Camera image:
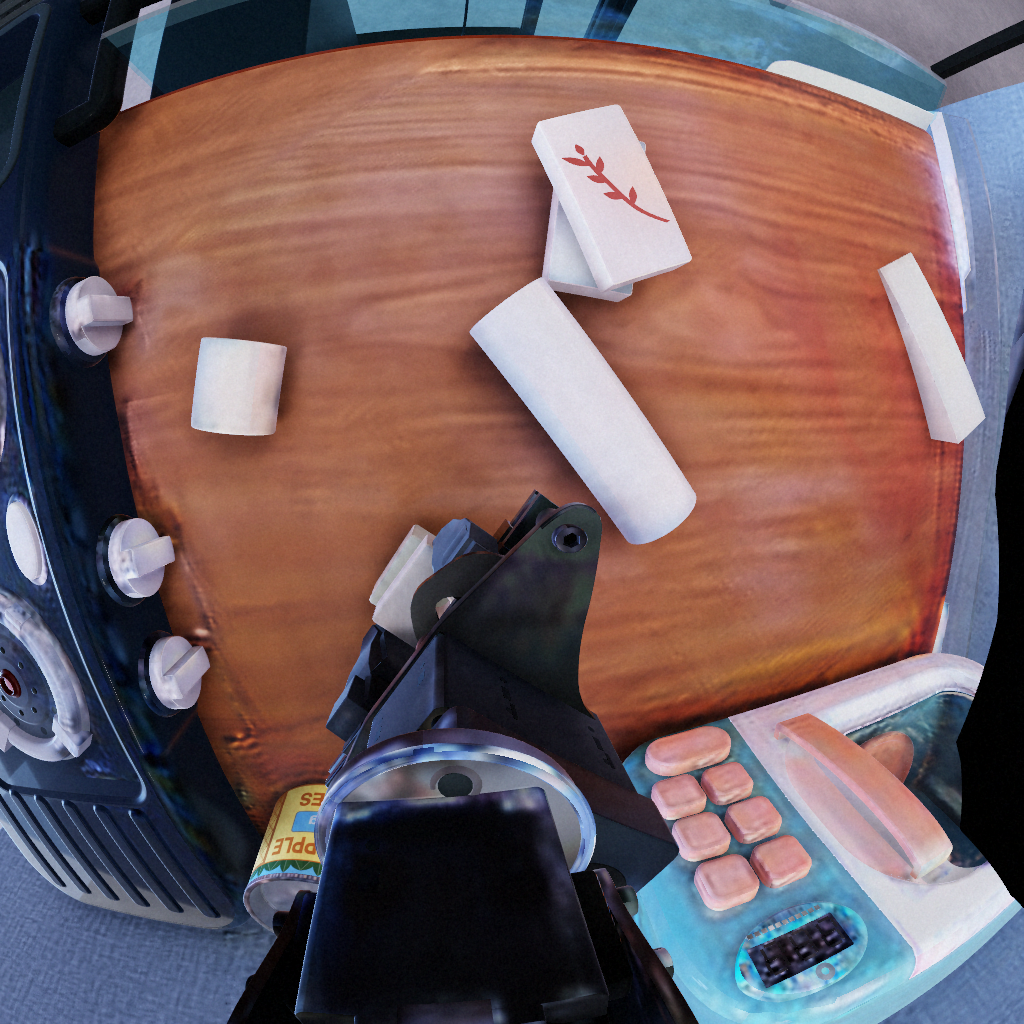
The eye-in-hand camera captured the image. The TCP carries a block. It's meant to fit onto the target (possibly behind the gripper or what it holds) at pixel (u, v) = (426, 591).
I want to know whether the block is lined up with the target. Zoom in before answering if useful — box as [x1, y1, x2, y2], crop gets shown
[360, 500, 590, 730]
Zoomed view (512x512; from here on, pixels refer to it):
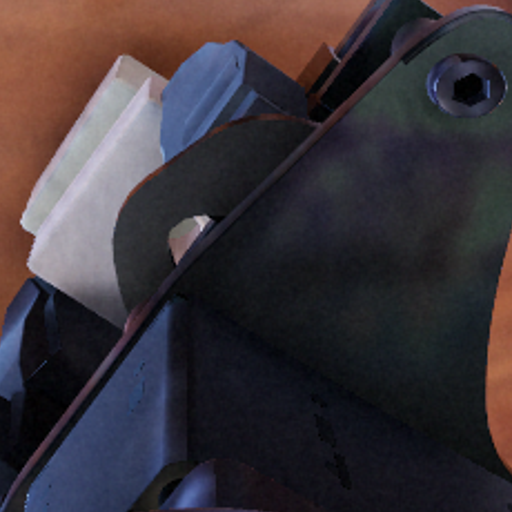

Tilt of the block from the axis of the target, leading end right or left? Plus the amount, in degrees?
Left, 1 degree

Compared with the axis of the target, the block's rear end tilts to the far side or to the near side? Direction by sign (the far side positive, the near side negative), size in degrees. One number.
-3

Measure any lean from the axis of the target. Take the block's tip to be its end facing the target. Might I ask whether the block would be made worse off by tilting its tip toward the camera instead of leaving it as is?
No

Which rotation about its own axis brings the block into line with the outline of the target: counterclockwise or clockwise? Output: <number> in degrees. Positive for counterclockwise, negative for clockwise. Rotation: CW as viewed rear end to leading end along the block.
+3

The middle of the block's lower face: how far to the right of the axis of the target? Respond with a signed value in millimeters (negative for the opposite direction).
+4

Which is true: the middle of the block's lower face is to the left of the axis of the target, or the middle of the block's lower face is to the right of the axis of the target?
Right
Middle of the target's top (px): (147, 203)
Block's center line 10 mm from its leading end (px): (171, 231)
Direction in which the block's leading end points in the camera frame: [-0.13, -0.18, 0.98]
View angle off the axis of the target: 22 degrees
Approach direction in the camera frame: [-0.11, -0.22, 0.97]
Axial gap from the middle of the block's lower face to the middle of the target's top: 2 mm
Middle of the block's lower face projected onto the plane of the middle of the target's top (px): (172, 203)
